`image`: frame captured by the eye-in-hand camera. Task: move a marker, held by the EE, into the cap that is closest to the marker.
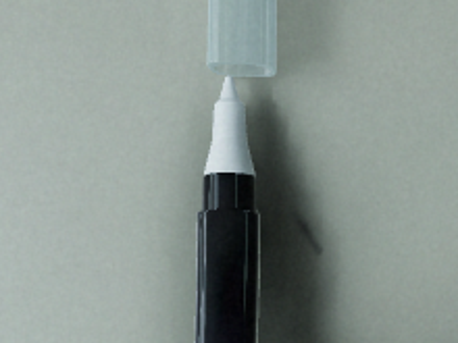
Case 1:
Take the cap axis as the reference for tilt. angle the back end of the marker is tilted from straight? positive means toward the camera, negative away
+7.8°
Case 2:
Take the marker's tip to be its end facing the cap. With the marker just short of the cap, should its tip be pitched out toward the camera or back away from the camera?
Out toward the camera
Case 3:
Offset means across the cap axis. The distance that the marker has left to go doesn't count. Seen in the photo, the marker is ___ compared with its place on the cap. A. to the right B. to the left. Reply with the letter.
B
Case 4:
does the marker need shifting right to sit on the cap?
yes
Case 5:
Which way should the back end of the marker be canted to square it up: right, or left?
It should be canted left.
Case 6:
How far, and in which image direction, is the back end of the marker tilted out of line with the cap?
1.7° to the right
